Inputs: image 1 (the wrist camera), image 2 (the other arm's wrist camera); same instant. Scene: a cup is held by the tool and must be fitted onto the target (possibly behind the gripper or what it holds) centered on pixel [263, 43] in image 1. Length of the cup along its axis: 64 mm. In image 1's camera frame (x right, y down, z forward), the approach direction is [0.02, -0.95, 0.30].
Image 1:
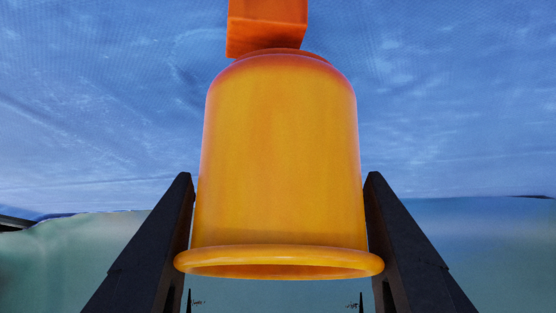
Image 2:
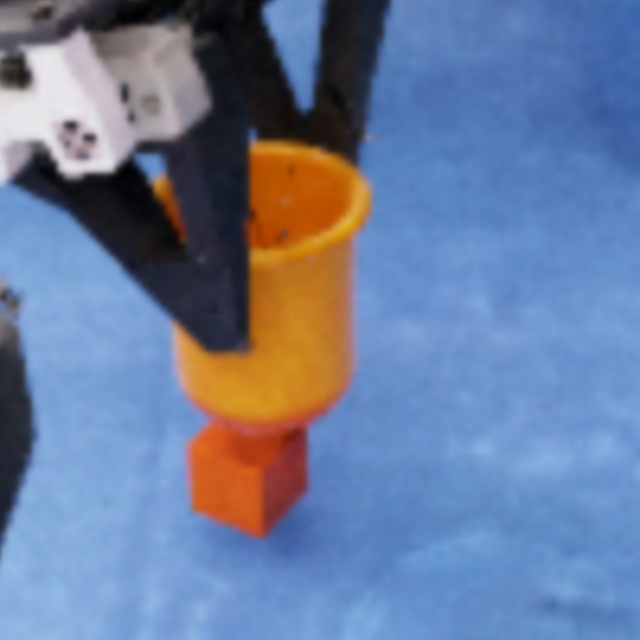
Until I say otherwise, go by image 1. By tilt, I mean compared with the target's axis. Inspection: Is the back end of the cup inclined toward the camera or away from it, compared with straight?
The back end is inclined 2° toward the camera.
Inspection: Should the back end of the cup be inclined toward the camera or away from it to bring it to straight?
The back end should be inclined 2° away from the camera.
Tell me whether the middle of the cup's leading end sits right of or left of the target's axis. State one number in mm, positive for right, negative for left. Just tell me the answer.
+6
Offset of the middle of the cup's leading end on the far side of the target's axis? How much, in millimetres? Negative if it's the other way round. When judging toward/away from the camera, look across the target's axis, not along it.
+4
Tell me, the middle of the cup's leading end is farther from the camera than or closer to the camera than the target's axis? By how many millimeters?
4 mm farther
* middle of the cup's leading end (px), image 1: (281,78)
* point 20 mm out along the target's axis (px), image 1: (261,98)
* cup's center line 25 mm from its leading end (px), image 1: (280,148)
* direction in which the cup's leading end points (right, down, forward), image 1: [0.02, -0.94, 0.33]
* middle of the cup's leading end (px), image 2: (269,393)
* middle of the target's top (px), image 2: (246,433)
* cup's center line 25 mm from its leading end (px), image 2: (263,319)
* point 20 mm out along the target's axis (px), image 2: (244,376)
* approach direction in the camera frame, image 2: [-0.01, 0.76, 0.66]
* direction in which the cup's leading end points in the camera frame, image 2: [0.01, 0.77, 0.64]
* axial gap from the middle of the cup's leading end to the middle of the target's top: 11 mm
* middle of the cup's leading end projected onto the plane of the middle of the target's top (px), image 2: (270,423)
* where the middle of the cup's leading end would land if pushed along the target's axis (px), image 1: (282,51)
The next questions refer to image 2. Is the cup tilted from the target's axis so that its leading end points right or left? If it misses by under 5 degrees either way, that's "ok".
ok
